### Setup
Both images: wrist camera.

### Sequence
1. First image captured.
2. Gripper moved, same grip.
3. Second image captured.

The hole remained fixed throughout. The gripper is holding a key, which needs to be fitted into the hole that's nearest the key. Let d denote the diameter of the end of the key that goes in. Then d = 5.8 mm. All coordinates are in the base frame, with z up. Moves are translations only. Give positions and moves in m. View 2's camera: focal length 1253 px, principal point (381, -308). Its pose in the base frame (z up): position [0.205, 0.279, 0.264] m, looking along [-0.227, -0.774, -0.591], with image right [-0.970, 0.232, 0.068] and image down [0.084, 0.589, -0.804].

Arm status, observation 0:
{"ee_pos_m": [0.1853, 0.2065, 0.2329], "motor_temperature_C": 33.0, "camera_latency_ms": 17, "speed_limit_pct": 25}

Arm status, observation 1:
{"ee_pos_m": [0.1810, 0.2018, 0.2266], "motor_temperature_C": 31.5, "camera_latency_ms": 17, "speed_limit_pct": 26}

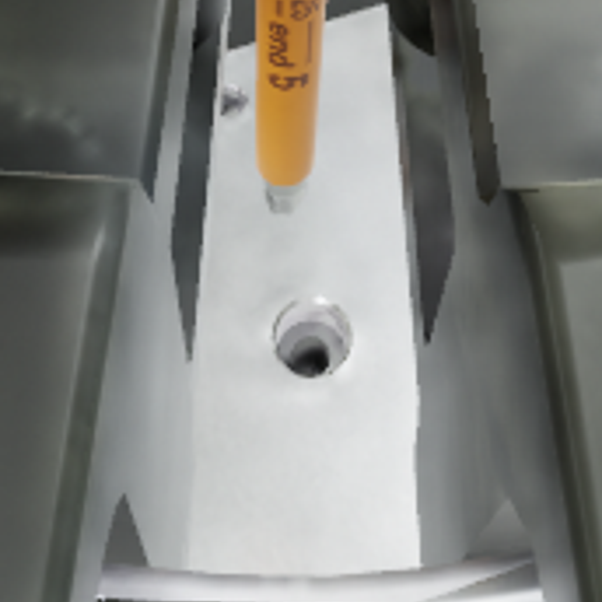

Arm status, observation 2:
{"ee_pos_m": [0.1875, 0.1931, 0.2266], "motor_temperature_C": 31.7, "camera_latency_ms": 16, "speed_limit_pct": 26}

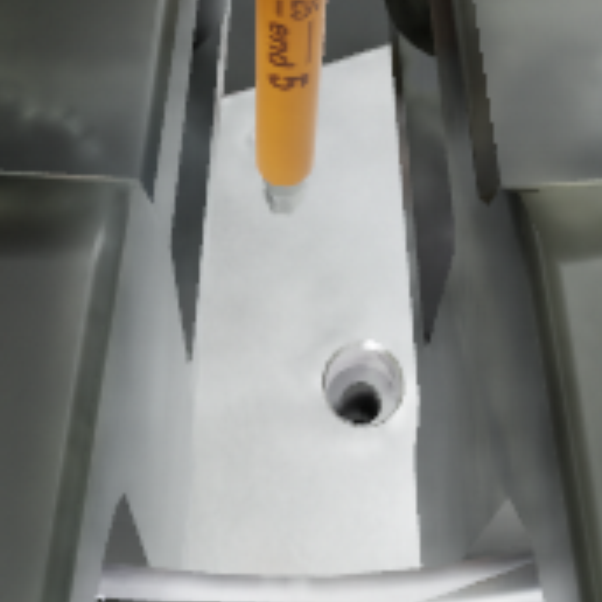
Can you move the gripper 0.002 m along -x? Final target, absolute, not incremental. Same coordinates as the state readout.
[0.1855, 0.1931, 0.2266]
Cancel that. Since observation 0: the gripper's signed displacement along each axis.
[0.0022, -0.0134, -0.0063]
